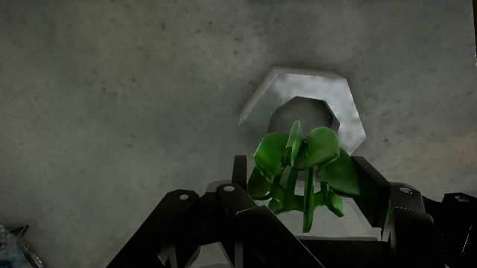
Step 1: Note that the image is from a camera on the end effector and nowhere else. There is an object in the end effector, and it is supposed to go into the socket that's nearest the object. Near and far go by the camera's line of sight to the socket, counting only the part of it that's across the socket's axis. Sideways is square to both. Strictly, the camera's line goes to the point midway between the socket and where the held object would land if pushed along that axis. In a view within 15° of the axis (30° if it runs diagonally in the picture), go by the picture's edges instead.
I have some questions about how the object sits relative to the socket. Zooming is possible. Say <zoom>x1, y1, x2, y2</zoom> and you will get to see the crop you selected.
<zoom>210, 50, 390, 230</zoom>
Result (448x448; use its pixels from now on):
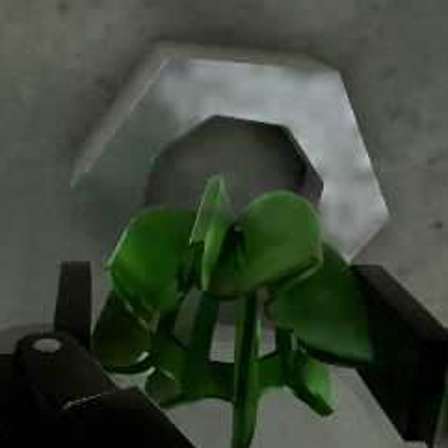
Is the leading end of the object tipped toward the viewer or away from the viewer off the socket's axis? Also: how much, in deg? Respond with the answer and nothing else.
toward, 5 degrees
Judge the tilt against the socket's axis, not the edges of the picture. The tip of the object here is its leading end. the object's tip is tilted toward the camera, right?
yes
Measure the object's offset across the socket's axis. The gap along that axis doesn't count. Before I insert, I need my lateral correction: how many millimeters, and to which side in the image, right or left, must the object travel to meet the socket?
1 mm, right
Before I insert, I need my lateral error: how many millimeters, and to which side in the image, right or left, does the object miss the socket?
1 mm, left
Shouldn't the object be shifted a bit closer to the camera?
Yes
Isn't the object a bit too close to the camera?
No
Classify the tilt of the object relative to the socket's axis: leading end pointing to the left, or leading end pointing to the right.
right
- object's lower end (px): (237, 228)
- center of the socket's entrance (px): (229, 203)
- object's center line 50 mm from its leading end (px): (219, 359)
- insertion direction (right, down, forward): [0.04, -0.34, 0.94]
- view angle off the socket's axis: 22 degrees
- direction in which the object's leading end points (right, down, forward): [0.27, -0.53, 0.80]
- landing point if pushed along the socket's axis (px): (229, 212)
